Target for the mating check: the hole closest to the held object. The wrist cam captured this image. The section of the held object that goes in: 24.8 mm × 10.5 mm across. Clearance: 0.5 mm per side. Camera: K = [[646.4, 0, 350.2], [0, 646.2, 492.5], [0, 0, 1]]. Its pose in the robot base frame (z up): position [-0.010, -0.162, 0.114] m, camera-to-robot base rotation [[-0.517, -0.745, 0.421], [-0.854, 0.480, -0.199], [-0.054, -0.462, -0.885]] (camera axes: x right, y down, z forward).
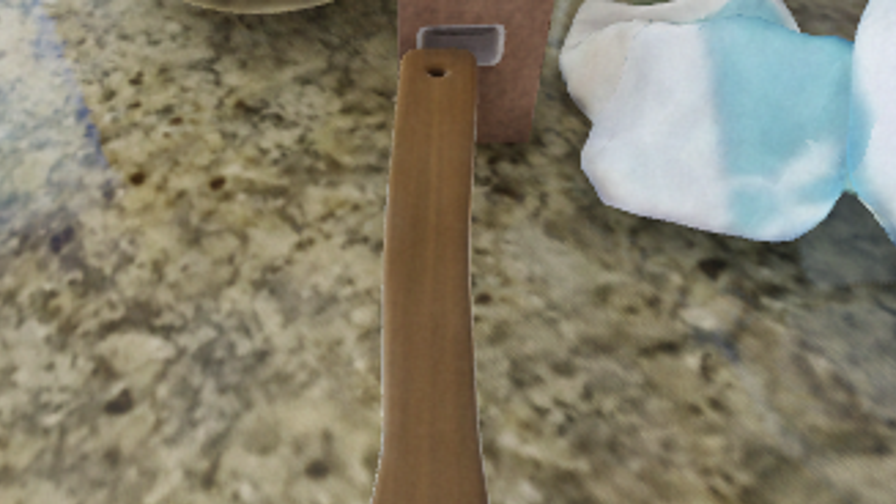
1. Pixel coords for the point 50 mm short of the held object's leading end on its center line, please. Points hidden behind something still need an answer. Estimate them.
[435, 139]
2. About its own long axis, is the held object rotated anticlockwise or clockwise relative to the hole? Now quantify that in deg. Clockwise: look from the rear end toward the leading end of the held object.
Clockwise, 1°
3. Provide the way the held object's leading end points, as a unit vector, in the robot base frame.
[0.80, -0.58, -0.11]
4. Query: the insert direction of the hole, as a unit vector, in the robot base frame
[0.82, -0.58, 0.00]
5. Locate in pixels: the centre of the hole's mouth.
[459, 46]
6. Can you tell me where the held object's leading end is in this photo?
[438, 61]
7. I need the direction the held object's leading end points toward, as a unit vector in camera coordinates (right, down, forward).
[0.09, -0.83, 0.55]
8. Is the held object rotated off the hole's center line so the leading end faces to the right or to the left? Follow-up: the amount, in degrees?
0°
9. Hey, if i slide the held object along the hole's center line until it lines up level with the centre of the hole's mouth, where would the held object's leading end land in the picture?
[438, 51]
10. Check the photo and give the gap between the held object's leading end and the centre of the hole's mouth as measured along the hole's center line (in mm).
6 mm
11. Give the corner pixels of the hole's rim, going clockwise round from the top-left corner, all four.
[422, 29], [500, 26], [496, 63], [421, 65]
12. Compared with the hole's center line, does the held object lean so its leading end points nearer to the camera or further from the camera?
Further
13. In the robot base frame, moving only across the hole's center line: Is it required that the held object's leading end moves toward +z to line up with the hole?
Yes
